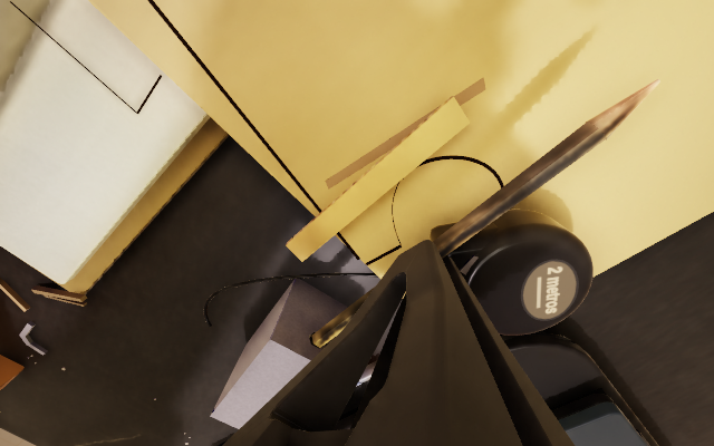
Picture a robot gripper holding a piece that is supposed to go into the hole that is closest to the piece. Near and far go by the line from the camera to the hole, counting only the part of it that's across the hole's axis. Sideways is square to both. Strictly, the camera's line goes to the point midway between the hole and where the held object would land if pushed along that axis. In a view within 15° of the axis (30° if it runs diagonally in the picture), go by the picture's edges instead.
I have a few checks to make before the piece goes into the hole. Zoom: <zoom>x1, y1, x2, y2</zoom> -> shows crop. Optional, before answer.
<zoom>270, 270, 390, 390</zoom>
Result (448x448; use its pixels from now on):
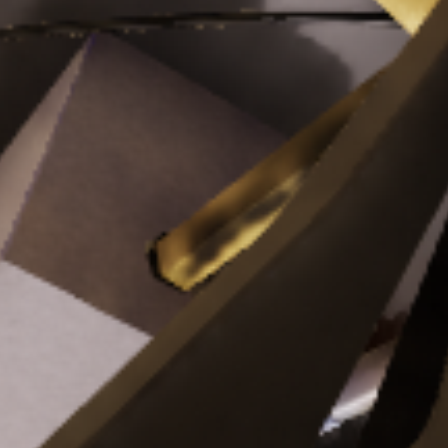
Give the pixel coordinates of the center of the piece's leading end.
(179, 260)
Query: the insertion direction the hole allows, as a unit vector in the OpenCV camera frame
[-0.57, 0.74, 0.36]
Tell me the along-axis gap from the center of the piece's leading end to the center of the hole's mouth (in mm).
1.6
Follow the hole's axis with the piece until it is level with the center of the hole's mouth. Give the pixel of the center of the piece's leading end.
(172, 268)
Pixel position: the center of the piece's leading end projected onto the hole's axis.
(180, 253)
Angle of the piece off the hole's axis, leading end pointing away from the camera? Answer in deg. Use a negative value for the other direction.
+3.5
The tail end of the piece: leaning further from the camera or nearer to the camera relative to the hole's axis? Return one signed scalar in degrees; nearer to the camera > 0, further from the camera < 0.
+3.5
